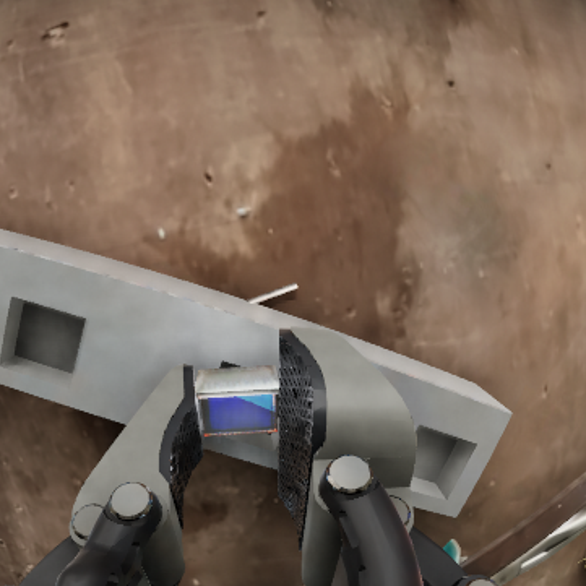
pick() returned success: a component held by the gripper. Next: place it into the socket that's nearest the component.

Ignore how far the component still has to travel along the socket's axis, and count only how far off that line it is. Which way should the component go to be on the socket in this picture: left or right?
right

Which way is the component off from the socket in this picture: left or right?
left

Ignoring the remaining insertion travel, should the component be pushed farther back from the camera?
Yes.

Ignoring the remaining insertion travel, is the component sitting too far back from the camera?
No.

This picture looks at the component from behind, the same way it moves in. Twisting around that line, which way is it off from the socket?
Counterclockwise.

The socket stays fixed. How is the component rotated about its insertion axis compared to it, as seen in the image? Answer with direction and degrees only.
counterclockwise 22 degrees

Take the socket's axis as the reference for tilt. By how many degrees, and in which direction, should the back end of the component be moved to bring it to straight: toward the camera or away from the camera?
3°, away from the camera

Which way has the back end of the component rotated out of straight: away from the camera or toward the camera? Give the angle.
Toward the camera, 3°

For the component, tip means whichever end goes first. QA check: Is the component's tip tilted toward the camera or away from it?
The tip is tilted 3° away from the camera.
